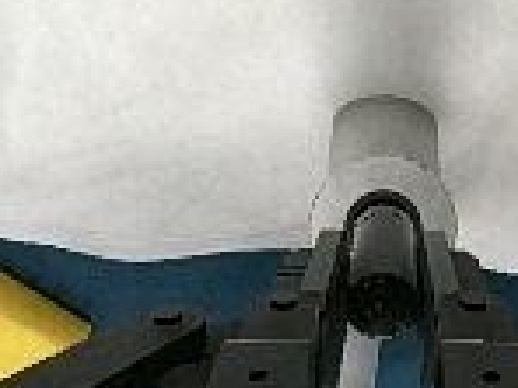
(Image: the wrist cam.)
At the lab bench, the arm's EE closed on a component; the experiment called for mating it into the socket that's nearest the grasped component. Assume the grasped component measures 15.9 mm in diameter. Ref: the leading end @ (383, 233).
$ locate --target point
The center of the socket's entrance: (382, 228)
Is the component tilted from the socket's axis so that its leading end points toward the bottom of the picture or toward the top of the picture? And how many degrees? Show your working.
Leading end at (383, 233)
30 mm back along its center line: (382, 280)
If it were straight, that would be at (384, 254)
The difference has a component of 26.2 px toward the bottom of the picture
At about 4.48 px/mm, that's 26.2 / 4.48 = 5.8 mm
Its back end leans asin(5.8 / 30) = 11° that way, so its leading end points toward the top of the picture
Answer: up, 11°
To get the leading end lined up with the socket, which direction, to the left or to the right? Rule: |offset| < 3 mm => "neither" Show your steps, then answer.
Leading end at (383, 233), socket at (382, 228)
Gap along the axis ≈ 25.5 mm
Pushed straight in, it lands at (383, 220)
Its miss has a component of 0.6 px to the right
Scale that way ≈ 3.27 px/mm
Offset = 0.6 / 3.27 = 0.2 mm
Answer: neither
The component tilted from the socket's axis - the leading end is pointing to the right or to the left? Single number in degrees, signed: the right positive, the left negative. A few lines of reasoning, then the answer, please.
Leading end at (383, 233)
30 mm back along its center line: (382, 280)
If it were straight, that would be at (384, 254)
The difference has a component of 2.2 px to the left
At about 4.5 px/mm, that's 2.2 / 4.5 = 0.5 mm
Its back end leans asin(0.5 / 30) = 1° that way, so its leading end points to the right
Answer: 1
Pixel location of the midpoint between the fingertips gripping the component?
(381, 279)
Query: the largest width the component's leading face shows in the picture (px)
60 px
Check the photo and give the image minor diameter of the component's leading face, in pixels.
56 px
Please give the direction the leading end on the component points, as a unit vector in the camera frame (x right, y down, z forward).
[0.00, -0.21, 0.98]
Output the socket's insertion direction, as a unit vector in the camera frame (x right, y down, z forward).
[-0.01, -0.02, 1.00]
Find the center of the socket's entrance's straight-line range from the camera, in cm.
20.4 cm
